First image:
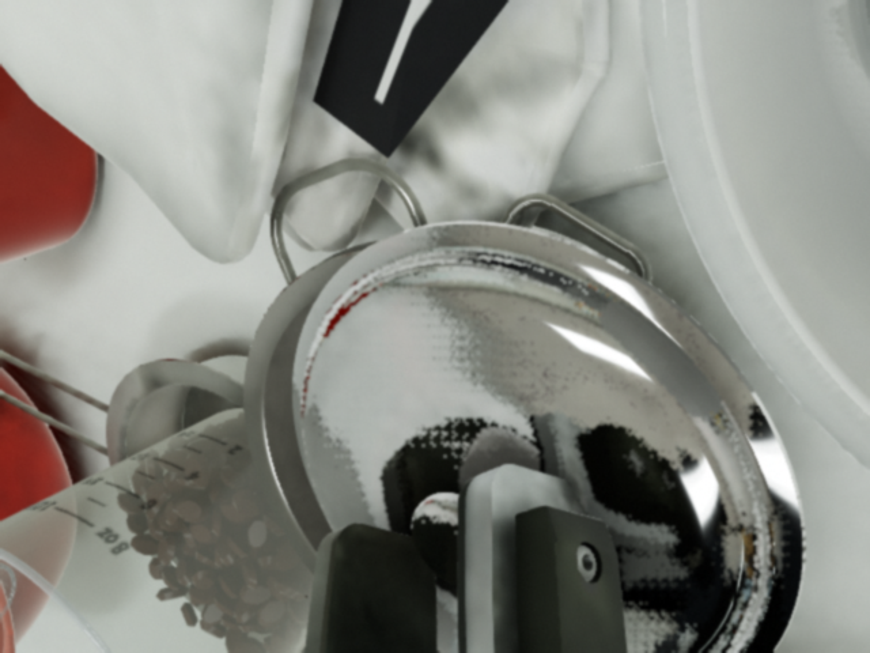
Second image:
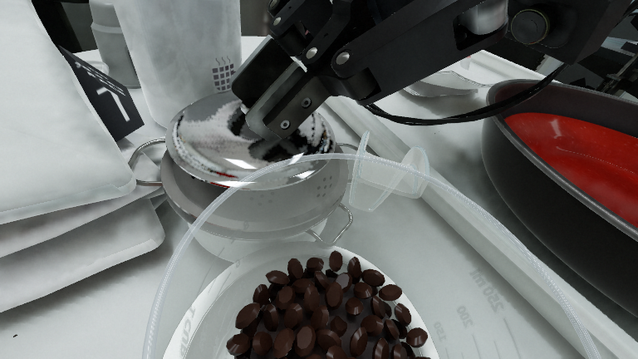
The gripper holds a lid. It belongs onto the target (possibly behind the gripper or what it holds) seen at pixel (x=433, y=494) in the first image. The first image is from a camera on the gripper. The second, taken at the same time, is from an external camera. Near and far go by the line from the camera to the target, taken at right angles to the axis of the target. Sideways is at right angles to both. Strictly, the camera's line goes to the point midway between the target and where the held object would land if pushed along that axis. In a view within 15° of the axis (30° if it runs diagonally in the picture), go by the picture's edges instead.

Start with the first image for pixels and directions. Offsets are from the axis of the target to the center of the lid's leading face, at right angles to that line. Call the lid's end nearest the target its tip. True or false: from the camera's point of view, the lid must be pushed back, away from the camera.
True
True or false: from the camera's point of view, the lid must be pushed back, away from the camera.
True
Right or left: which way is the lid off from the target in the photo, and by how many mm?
Right, 8.9 mm
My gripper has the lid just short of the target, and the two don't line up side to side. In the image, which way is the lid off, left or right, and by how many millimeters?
Right, 8.9 mm
